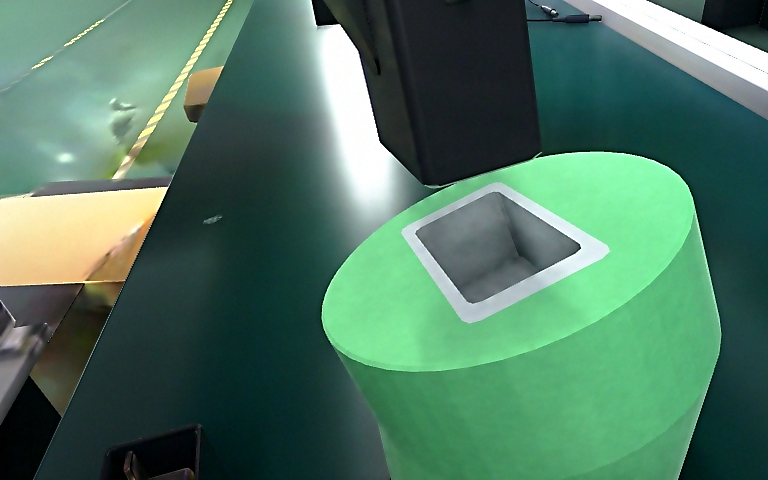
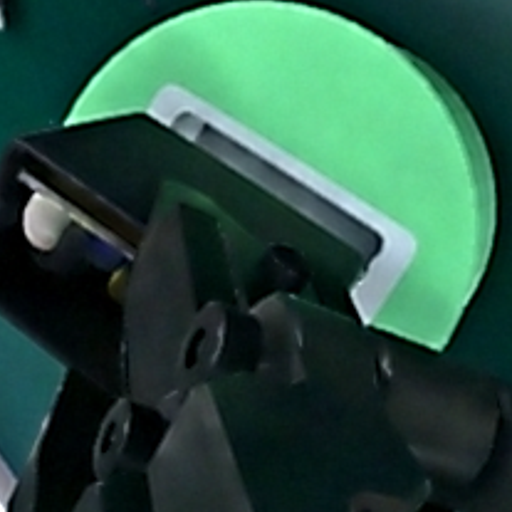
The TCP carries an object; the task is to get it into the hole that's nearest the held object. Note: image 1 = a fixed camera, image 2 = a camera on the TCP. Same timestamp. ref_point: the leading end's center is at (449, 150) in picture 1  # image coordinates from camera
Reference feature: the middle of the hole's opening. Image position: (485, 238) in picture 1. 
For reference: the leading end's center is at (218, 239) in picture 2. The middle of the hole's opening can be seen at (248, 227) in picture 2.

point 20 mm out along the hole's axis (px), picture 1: (458, 170)
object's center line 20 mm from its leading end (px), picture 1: (434, 67)
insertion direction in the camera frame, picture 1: [0.41, 0.83, 0.38]
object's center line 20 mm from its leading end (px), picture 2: (171, 268)
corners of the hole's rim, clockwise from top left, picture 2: (181, 106), (389, 238), (314, 351), (116, 217)
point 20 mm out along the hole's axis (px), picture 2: (225, 236)
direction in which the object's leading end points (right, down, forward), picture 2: [0.45, -0.18, 0.87]
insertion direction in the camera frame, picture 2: [0.35, -0.04, 0.94]
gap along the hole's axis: 25.5 mm
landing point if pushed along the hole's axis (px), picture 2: (248, 228)
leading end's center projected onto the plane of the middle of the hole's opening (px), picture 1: (485, 238)
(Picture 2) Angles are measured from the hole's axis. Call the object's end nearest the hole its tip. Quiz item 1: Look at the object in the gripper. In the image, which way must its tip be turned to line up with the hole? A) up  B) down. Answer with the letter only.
B
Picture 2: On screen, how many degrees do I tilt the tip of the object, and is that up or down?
8°, down
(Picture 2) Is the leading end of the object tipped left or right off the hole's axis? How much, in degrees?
7 degrees right
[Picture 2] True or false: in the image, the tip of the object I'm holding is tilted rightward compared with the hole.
True
